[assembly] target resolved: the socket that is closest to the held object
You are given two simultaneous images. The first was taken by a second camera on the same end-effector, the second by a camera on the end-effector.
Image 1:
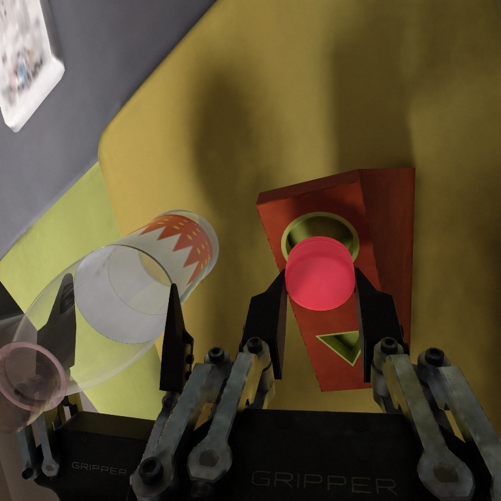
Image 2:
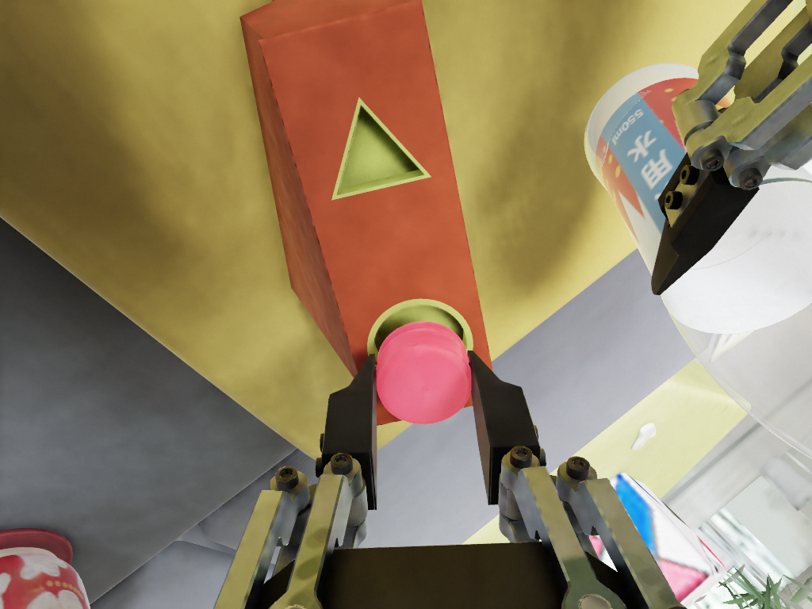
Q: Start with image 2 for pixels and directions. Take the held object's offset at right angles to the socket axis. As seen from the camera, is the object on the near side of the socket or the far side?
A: near

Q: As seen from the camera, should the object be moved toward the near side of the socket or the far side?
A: far

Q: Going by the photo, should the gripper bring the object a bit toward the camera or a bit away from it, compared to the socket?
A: A bit away from the camera, 2.2 mm.

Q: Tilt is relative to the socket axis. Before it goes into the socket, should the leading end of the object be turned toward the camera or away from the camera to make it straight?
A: away

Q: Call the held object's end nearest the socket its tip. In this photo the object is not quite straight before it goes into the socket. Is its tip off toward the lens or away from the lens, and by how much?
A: Toward the lens, 4°

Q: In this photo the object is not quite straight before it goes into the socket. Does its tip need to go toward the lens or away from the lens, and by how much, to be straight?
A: Away from the lens, 4°
